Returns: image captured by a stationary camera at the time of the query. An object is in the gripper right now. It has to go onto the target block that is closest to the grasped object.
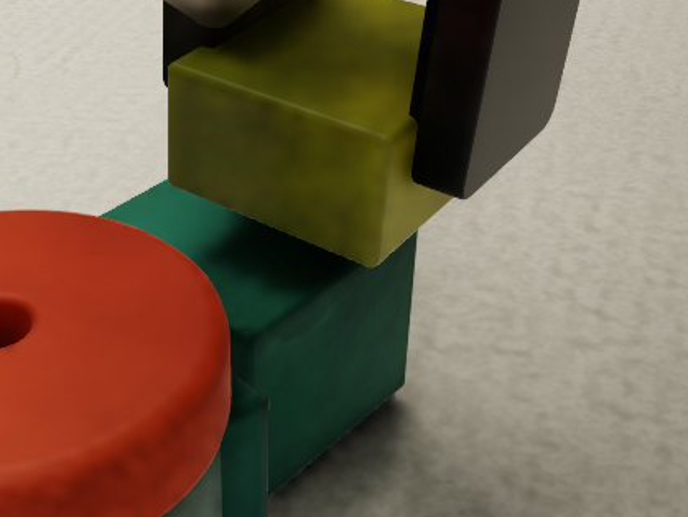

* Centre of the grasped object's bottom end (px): (338,169)
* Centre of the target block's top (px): (236,227)
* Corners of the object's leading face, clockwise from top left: (164,186), (310,88), (508,153), (373,273)
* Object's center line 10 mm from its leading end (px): (346,89)
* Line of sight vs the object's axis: 59 deg
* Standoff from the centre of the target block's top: 8.7 mm
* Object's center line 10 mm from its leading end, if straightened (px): (341,88)
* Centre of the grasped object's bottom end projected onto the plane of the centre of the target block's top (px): (335,235)

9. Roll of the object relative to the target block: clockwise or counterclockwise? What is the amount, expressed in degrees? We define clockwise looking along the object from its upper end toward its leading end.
5 deg counterclockwise

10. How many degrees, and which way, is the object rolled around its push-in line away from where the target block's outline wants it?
5° counterclockwise.

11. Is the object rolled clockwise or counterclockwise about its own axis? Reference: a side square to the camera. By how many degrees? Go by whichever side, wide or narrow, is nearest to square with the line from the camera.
29 deg clockwise

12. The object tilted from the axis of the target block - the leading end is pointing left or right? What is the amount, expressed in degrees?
3 deg left

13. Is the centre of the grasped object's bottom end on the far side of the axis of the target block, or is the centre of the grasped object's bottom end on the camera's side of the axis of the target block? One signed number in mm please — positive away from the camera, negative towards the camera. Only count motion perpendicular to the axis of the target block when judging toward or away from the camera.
-1.4

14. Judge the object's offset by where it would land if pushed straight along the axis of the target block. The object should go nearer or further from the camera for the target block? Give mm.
Further, 1.4 mm.

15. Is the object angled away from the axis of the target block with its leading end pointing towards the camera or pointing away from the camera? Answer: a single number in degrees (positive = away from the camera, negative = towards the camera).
2

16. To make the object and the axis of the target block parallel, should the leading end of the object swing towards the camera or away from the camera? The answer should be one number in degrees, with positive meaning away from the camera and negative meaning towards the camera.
-2

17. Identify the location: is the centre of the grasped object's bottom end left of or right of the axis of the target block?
Right

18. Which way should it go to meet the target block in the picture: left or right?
Left
